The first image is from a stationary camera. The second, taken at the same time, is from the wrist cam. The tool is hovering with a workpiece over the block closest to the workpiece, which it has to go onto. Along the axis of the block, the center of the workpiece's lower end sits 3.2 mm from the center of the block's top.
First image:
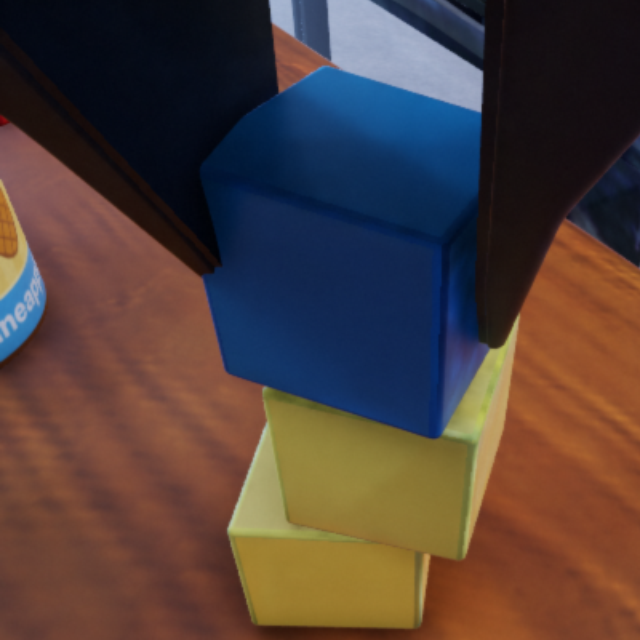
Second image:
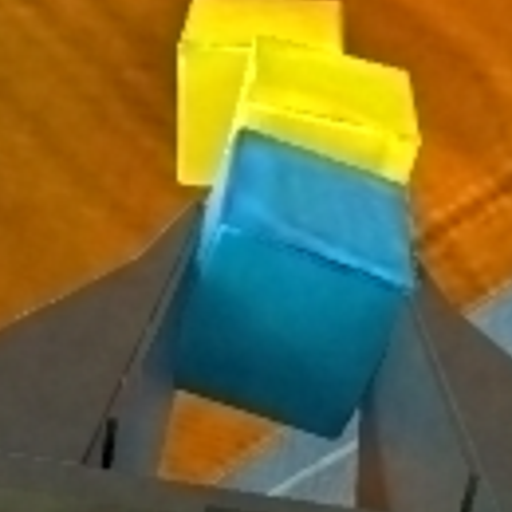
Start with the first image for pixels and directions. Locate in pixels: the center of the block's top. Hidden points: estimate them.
(404, 343)

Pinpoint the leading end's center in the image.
(383, 338)

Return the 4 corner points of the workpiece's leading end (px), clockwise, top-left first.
(340, 253), (517, 308), (437, 444), (221, 375)

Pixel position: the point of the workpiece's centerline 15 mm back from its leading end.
(380, 248)

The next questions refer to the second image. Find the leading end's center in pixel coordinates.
(291, 229)

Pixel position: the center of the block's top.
(307, 205)

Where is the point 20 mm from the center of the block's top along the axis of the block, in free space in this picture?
(304, 271)

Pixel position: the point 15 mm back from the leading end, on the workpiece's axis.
(287, 281)

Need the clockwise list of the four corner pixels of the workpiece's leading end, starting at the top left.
(238, 121), (412, 184), (338, 327), (178, 271)

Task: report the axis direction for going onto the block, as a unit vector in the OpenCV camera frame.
[0.07, -0.52, 0.85]

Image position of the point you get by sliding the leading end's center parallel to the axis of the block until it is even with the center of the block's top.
(292, 220)

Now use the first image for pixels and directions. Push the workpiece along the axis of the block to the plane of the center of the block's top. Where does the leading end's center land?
(384, 355)

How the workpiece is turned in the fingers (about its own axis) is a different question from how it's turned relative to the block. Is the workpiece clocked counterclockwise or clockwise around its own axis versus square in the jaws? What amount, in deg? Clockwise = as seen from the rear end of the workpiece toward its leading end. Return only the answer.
12 degrees clockwise

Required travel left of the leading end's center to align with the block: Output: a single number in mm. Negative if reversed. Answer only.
-3

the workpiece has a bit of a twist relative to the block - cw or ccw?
cw

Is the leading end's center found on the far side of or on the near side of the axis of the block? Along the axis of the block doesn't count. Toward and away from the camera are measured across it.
Near side

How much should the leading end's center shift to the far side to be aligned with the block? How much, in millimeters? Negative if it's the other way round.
+3

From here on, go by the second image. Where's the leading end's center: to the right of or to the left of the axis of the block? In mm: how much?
2 mm left
